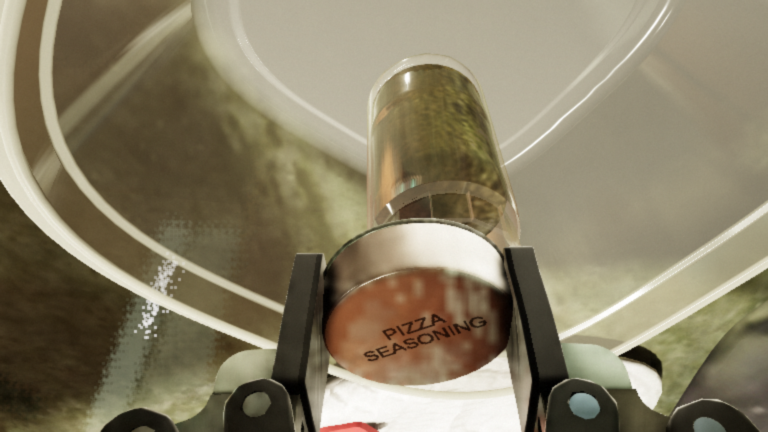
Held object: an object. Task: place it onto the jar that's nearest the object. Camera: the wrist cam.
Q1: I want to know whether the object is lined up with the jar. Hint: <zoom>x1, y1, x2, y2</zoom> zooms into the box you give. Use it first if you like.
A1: <zoom>190, 2, 620, 432</zoom>
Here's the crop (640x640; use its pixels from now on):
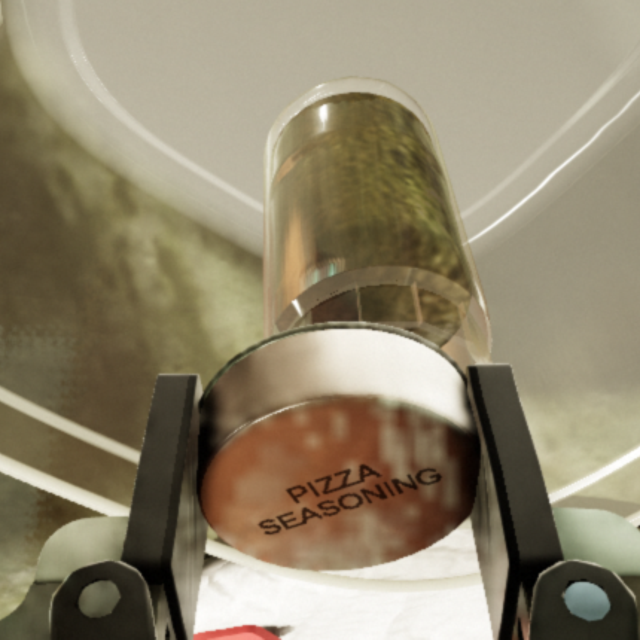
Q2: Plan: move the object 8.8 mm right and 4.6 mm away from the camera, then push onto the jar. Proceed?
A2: Yes. It's already straight, so go ahead.
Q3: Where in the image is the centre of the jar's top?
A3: [386, 404]
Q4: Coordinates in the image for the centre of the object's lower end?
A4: [334, 420]
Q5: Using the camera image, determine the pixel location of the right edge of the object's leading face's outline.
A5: [473, 404]
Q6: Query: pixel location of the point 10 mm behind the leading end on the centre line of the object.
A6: [339, 470]
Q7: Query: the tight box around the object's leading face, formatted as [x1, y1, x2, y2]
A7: [195, 317, 473, 504]
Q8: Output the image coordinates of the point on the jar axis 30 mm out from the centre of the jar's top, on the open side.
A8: [407, 556]
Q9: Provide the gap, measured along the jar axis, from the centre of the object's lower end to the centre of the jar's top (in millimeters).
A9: 6.7 mm
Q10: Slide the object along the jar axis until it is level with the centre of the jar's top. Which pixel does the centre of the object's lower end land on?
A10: [331, 391]
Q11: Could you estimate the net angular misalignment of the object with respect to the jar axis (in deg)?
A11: 1°
